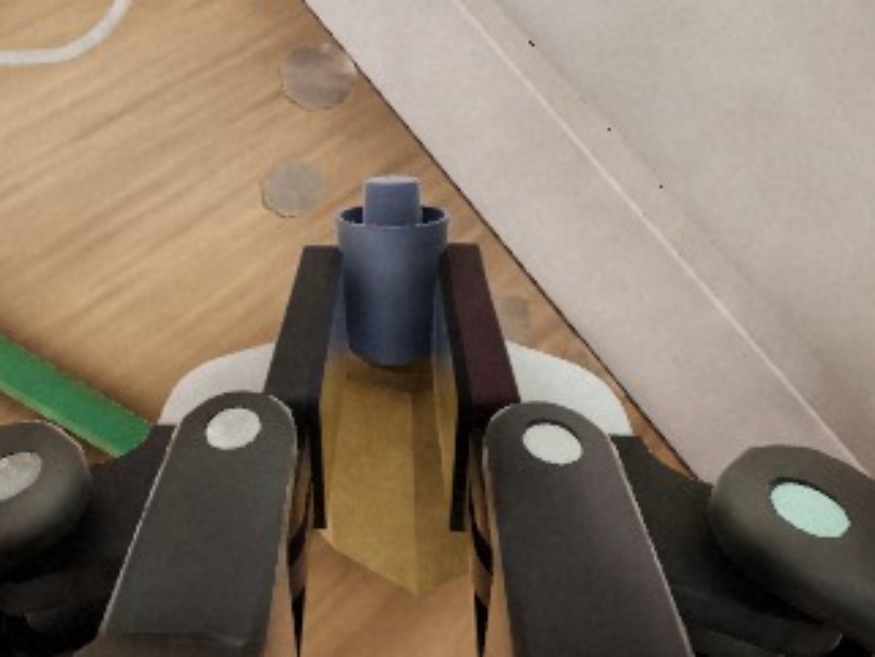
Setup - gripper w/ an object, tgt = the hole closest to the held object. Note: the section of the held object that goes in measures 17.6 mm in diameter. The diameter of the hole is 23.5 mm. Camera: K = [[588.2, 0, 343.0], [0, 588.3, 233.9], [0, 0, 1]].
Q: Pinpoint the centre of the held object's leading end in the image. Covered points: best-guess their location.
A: x=392, y=345
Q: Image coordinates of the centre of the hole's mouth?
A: x=413, y=344
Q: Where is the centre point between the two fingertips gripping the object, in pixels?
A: x=390, y=293
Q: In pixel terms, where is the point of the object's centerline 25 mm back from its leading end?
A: x=391, y=199
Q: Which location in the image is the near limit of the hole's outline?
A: x=415, y=373
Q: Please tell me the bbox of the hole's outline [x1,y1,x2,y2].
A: [354, 319, 475, 373]
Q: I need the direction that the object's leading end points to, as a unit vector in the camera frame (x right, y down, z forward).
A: [0.03, 0.97, 0.24]
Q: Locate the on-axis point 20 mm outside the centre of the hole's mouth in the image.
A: x=411, y=246
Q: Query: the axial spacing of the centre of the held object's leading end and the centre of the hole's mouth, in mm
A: 7.2 mm
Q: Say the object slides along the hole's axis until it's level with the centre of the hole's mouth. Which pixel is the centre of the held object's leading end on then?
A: x=393, y=383
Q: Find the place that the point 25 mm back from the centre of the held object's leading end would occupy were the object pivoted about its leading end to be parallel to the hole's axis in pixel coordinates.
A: x=387, y=200
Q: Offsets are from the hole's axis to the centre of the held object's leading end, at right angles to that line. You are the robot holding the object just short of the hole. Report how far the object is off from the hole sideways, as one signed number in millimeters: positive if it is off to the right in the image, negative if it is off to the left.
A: -3.8 mm
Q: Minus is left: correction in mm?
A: 3.8 mm
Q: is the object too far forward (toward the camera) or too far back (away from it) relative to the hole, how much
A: too far forward, 15.3 mm
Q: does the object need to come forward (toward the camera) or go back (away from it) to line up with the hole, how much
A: back, 15.3 mm
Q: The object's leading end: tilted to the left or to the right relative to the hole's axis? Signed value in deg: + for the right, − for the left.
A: -2
